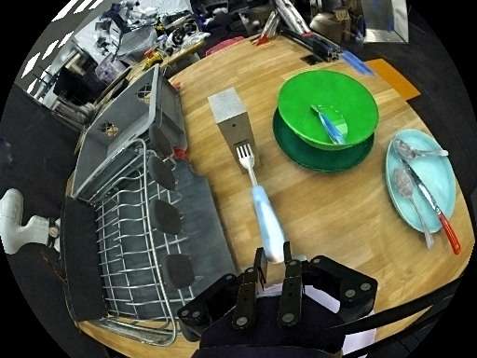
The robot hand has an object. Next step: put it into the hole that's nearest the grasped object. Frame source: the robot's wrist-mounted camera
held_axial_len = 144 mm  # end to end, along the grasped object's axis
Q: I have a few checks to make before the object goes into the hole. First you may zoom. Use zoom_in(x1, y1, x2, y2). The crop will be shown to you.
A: zoom_in(210, 120, 310, 220)
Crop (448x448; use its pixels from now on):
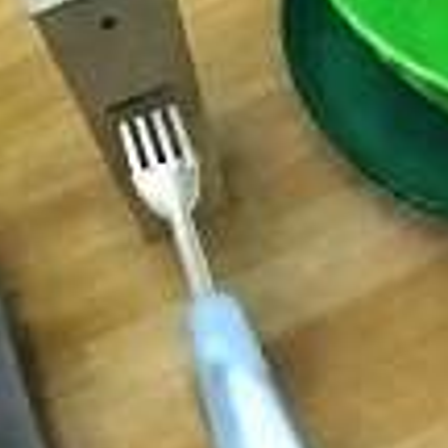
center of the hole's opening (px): (137, 99)
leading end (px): (146, 114)
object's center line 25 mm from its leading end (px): (172, 191)
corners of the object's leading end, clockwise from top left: (117, 123), (175, 102), (176, 105), (118, 125)
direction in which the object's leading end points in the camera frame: [-0.26, -0.90, 0.34]
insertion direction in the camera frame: [-0.31, -0.85, 0.43]
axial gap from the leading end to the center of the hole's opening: 3.4 mm
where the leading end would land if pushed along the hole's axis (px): (143, 105)
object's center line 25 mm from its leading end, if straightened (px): (177, 185)
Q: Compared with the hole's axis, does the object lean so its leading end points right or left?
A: right
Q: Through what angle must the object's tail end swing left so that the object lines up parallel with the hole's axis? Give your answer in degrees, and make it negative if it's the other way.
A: -4
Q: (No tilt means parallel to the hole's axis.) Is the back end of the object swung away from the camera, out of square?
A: Yes
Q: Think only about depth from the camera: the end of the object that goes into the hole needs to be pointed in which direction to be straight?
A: Away from the camera
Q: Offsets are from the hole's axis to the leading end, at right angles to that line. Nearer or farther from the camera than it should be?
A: farther
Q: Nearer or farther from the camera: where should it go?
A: nearer
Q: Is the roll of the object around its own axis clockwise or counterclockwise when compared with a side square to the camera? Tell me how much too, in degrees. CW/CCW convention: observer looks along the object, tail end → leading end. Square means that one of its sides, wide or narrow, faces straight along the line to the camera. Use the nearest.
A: 1° counterclockwise
